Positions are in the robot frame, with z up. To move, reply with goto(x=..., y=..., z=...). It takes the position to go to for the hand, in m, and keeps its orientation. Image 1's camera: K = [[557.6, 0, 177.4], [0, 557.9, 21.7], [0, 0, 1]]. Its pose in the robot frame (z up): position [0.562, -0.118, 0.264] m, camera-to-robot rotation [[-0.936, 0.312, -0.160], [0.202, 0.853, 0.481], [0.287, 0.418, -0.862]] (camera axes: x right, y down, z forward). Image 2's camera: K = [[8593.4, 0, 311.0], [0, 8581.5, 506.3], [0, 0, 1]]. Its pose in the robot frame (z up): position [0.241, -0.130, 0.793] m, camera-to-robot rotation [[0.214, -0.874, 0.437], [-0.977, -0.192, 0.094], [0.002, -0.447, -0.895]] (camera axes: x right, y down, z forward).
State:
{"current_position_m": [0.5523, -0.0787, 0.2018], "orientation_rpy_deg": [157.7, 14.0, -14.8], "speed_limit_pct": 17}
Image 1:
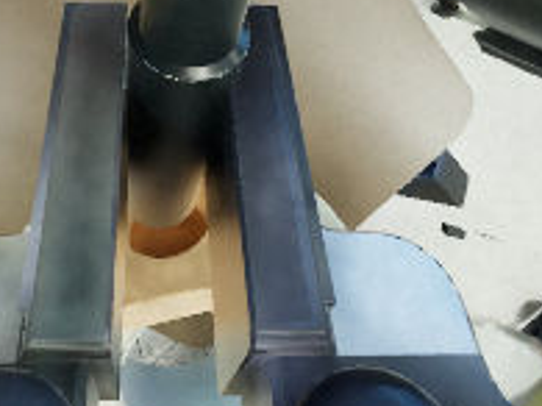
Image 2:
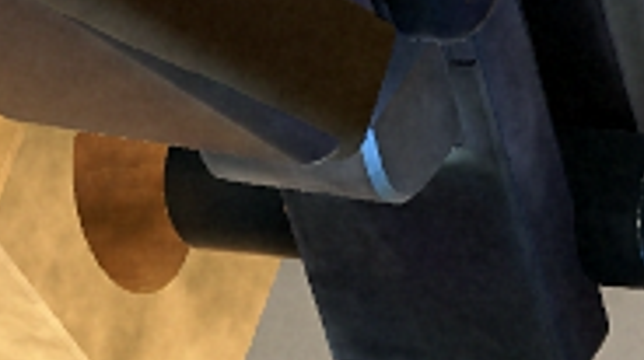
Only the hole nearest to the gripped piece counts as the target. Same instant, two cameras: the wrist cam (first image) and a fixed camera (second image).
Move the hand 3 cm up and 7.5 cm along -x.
goto(x=0.4773, y=-0.0787, z=0.2318)
